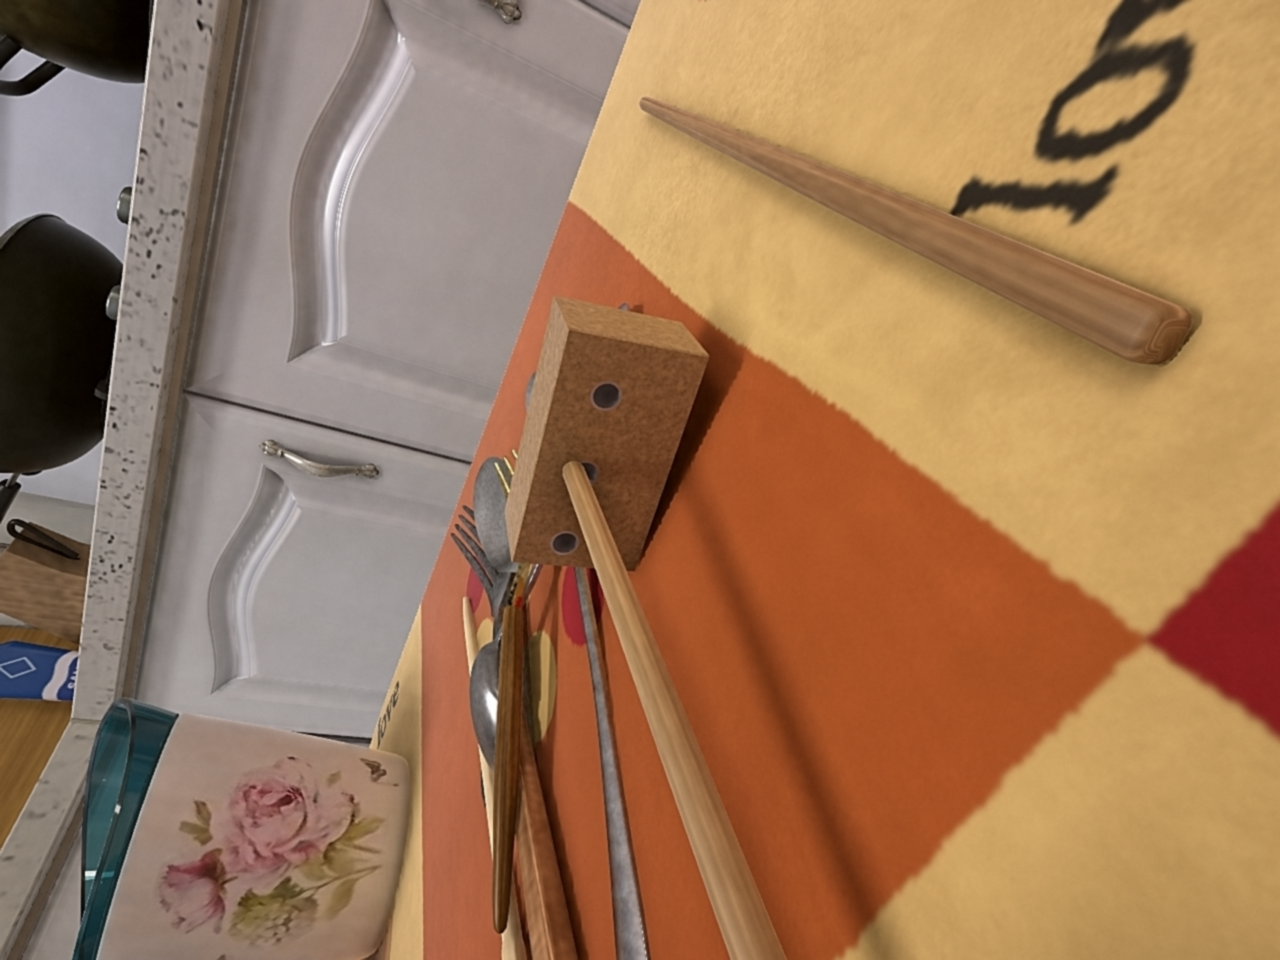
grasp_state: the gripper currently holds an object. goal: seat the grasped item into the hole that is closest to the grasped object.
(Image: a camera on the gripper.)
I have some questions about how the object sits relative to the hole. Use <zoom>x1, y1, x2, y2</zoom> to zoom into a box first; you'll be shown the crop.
<zoom>500, 420, 630, 550</zoom>
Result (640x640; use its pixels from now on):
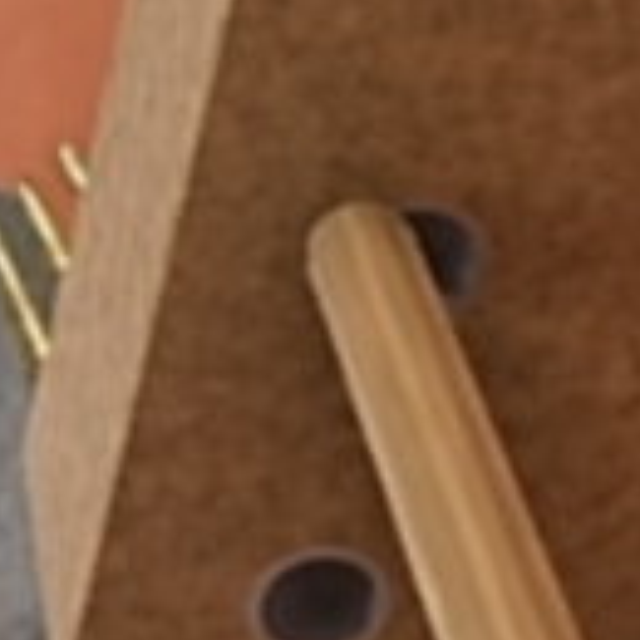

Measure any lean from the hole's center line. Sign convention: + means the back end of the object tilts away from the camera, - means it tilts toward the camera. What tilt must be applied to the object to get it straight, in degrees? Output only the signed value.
-7

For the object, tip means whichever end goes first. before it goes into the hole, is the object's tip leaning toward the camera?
yes

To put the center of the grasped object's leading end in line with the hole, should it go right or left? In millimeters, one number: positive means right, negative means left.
+2

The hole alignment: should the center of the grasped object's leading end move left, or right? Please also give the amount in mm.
Right, 2 mm

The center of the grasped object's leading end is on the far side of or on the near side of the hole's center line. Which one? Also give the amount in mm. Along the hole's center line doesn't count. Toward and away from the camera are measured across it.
Near side, 3 mm

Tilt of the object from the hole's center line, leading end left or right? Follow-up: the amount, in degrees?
Left, 2 degrees

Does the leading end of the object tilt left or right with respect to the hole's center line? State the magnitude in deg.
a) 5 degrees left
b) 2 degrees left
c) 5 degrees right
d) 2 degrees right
b

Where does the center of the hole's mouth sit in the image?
(415, 265)

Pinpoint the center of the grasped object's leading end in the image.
(355, 236)

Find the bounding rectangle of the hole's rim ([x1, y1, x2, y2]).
[353, 210, 477, 318]

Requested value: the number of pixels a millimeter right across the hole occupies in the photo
20.6

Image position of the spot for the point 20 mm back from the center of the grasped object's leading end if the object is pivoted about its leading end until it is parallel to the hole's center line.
(427, 473)

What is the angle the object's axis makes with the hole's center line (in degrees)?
8 degrees
